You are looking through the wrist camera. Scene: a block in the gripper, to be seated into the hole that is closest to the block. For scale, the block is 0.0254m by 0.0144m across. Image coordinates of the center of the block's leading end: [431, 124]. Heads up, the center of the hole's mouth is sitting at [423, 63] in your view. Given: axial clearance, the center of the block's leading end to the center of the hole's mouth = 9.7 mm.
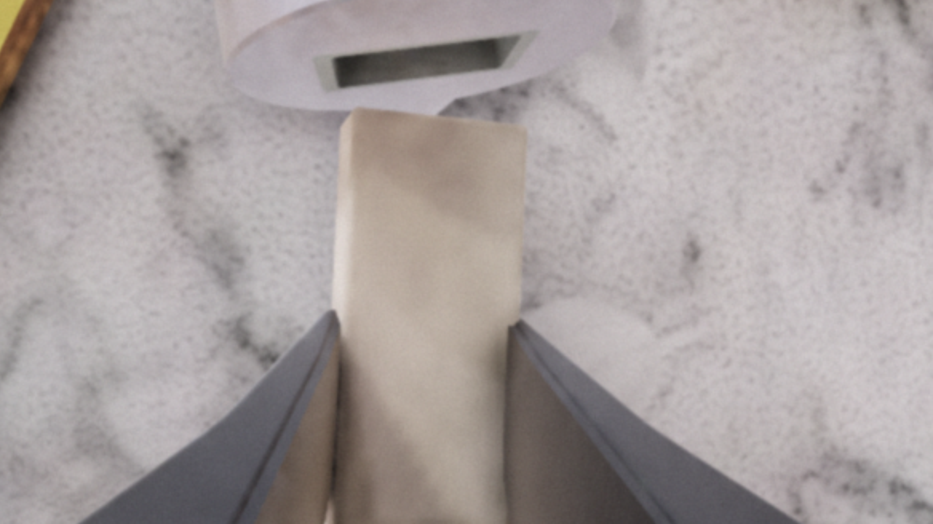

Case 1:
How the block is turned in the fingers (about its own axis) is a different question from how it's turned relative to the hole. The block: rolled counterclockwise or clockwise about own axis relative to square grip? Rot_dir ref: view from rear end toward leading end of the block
clockwise

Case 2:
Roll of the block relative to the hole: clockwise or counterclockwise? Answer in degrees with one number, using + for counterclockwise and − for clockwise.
-11

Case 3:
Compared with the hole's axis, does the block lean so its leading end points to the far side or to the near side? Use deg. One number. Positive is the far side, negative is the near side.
1

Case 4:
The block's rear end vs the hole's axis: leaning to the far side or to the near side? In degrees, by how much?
1 degree to the near side

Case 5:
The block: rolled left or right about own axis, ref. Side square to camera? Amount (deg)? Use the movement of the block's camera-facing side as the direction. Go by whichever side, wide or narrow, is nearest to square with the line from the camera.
15 degrees right

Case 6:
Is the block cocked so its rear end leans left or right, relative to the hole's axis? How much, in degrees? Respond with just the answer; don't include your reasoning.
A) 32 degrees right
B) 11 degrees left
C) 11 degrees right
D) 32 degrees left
B

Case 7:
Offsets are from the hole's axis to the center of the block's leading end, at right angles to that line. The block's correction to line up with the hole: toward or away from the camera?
Away
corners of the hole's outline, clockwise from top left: [330, 57], [522, 34], [499, 68], [338, 88]
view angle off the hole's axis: 74 degrees
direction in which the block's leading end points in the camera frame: [0.05, -1.00, 0.01]
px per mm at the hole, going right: 6.6
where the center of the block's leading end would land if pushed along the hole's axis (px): [421, 59]
